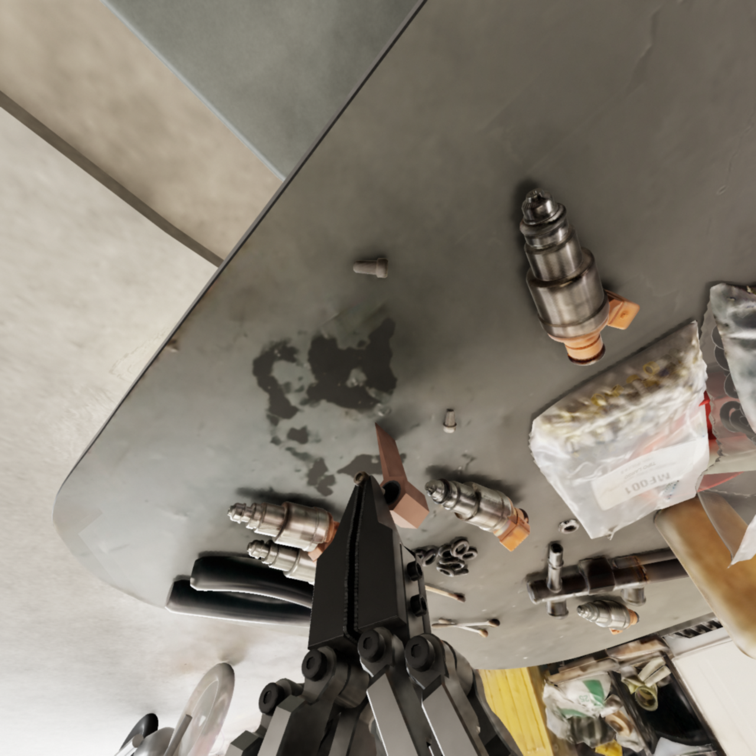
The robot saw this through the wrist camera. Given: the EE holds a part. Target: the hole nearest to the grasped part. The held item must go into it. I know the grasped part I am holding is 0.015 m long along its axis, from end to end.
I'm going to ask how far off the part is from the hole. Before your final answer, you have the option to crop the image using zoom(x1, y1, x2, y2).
zoom(330, 450, 430, 550)
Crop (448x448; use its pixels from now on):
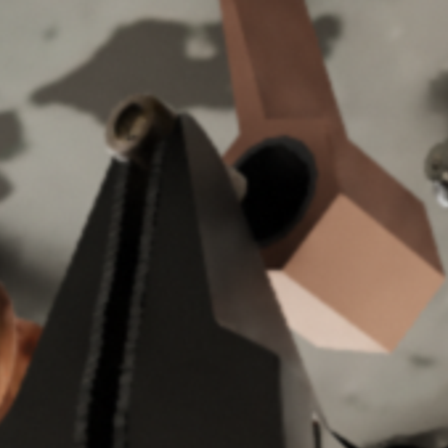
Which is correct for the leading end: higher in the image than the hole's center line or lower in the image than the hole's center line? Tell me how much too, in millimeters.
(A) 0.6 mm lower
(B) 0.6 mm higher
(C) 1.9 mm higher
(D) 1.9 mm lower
D
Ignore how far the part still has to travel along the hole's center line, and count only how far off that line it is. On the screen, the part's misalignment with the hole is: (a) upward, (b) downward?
(b) downward
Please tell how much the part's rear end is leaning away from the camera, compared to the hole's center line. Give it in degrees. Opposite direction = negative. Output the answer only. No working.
+2
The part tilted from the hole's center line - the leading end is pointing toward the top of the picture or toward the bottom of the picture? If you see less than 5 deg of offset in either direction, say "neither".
neither
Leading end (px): [234, 194]
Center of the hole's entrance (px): [265, 192]
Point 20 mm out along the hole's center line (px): [135, 90]
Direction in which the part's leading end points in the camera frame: [0.62, 0.58, 0.53]
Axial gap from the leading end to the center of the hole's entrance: 2.5 mm
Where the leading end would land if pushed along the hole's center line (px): [249, 206]
